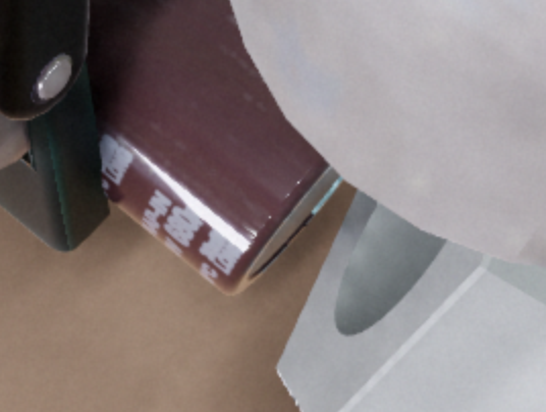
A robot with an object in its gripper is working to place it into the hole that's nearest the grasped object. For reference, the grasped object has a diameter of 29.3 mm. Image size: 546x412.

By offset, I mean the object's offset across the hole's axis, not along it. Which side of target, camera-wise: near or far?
Far.

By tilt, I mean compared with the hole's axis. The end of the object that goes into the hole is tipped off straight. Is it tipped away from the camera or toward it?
toward

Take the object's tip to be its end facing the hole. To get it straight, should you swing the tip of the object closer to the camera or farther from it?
farther

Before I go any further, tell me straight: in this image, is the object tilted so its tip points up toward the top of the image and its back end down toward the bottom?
No

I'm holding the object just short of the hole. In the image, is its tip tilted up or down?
Down

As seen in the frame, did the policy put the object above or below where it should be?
Below
